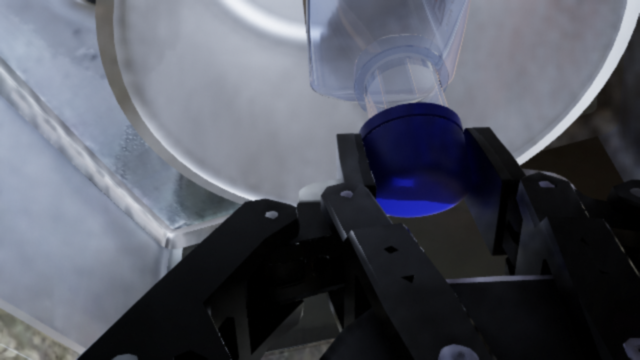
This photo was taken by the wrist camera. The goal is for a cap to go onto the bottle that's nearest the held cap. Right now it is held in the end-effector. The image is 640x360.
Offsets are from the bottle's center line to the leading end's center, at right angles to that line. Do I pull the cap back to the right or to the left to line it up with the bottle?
right
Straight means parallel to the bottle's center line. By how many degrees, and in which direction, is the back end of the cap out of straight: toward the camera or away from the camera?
9°, away from the camera
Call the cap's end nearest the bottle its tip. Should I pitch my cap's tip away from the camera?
Yes.
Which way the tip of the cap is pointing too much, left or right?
It points too much to the right.
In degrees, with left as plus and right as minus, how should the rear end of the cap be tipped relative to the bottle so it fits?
-4°
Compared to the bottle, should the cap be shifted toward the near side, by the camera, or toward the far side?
Toward the far side, 3 mm.
